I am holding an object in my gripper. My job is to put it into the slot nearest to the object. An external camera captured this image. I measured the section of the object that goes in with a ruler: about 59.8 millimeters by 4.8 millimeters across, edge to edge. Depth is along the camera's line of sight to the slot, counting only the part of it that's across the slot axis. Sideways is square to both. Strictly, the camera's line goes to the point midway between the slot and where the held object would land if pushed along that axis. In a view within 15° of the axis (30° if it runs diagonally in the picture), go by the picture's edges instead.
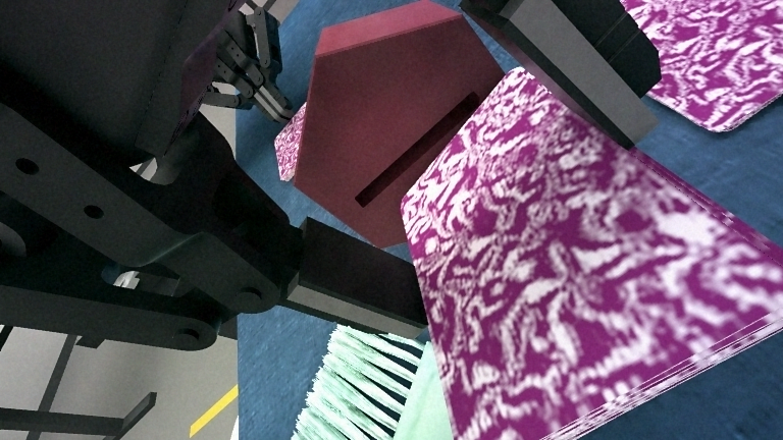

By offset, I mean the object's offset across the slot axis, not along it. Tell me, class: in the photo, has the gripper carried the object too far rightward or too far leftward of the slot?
It has carried it too far rightward.
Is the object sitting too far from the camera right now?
No
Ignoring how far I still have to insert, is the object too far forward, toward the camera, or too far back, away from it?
It's too far forward.
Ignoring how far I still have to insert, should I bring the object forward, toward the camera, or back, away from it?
I should bring it back.
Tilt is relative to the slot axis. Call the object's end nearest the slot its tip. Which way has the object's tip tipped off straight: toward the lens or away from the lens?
Toward the lens, by 3°.
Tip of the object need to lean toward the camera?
No
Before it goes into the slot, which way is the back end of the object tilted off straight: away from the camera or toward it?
The back end is tilted 3° away from the camera.
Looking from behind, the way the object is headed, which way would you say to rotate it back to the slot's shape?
Clockwise.
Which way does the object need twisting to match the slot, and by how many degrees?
Clockwise, 12°
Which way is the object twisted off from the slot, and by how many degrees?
Counterclockwise, 12°
